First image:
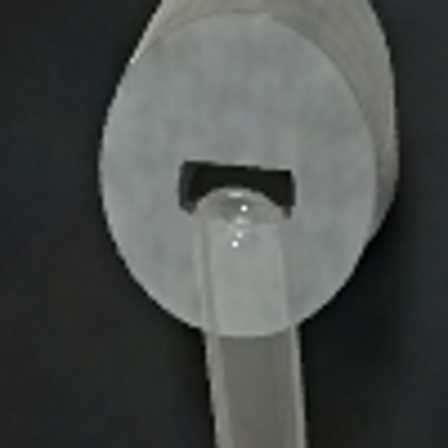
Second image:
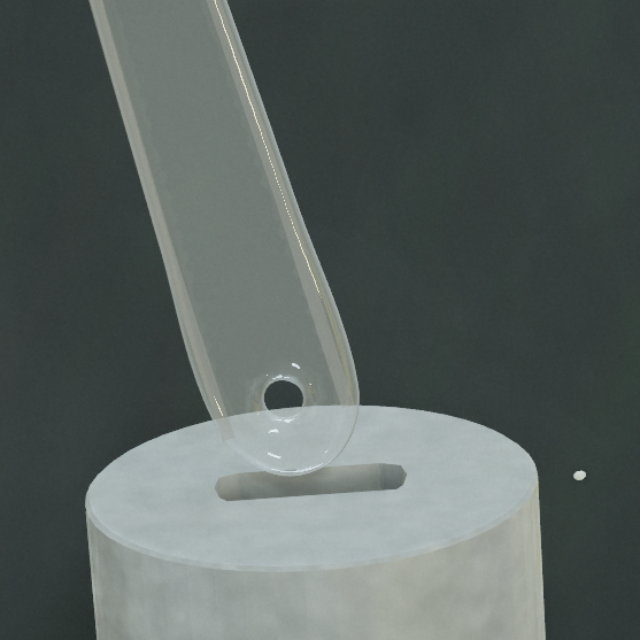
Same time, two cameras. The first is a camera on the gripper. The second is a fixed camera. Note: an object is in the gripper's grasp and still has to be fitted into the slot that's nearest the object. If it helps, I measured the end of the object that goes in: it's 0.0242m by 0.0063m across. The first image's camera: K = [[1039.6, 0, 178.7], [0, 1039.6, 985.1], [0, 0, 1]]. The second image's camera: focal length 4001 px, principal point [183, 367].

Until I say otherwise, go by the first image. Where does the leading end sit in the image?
[235, 195]
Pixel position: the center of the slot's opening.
[235, 193]
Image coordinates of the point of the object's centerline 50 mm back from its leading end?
[250, 326]
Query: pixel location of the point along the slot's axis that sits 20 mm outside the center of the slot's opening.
[222, 233]
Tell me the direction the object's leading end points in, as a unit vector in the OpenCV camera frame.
[-0.05, -0.91, 0.41]
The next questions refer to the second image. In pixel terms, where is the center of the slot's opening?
[310, 481]
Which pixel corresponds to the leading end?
[309, 472]
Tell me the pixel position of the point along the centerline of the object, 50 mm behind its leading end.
[209, 167]
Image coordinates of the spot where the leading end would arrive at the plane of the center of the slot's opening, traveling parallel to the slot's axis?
[309, 481]
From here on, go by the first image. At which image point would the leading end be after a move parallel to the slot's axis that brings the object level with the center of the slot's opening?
[236, 193]
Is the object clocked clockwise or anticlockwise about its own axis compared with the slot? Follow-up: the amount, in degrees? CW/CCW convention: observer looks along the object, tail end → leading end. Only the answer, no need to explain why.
clockwise, 5 degrees
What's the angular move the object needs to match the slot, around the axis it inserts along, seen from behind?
5 degrees counterclockwise
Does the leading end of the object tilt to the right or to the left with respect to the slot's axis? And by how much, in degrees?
left, 15 degrees
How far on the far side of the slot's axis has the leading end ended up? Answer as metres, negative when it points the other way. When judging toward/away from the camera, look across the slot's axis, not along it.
-0.0001
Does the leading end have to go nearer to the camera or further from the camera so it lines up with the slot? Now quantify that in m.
further, 0.0001 m
